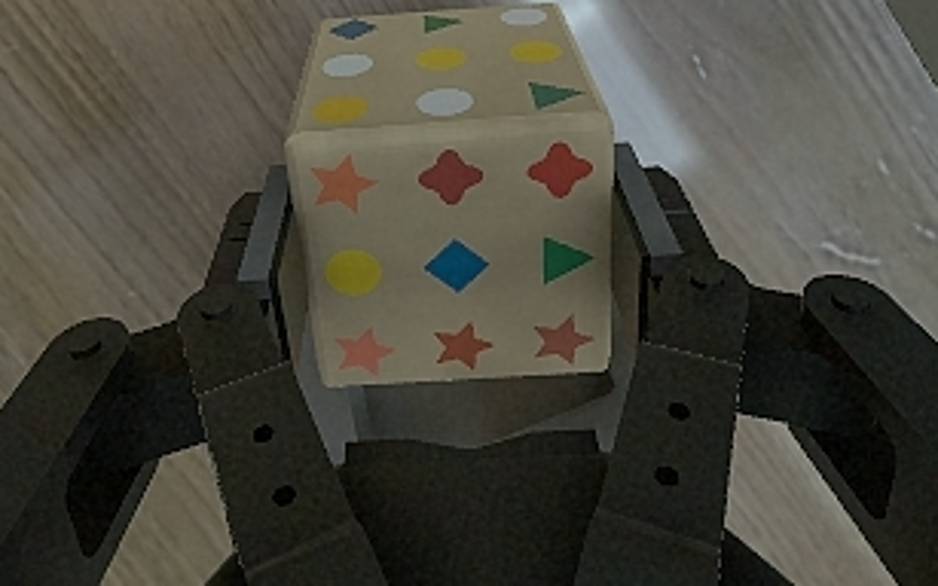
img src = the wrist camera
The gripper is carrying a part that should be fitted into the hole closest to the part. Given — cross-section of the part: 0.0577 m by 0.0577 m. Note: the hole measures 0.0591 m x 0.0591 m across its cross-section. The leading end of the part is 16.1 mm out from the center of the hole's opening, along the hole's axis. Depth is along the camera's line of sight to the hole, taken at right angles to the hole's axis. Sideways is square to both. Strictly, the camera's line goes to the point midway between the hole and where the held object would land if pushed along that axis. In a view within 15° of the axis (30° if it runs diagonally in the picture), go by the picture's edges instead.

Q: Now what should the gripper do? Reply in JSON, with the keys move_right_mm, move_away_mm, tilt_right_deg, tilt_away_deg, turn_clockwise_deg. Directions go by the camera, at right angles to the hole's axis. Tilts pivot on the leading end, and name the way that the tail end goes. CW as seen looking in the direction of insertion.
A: {"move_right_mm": -4.4, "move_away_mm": 2.4, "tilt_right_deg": -20, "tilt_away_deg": -15, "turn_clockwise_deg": -11}
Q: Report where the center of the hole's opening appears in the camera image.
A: [454, 321]
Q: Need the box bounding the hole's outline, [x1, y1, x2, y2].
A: [321, 182, 620, 492]
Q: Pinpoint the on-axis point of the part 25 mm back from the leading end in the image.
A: [450, 195]
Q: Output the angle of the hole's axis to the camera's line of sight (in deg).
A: 29.9
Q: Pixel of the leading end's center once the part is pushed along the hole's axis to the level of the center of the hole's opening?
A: [474, 319]
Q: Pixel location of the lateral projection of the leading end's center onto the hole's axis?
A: [436, 289]
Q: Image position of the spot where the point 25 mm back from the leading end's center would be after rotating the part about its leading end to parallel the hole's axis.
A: [425, 229]
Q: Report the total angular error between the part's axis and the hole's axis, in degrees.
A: 24.8
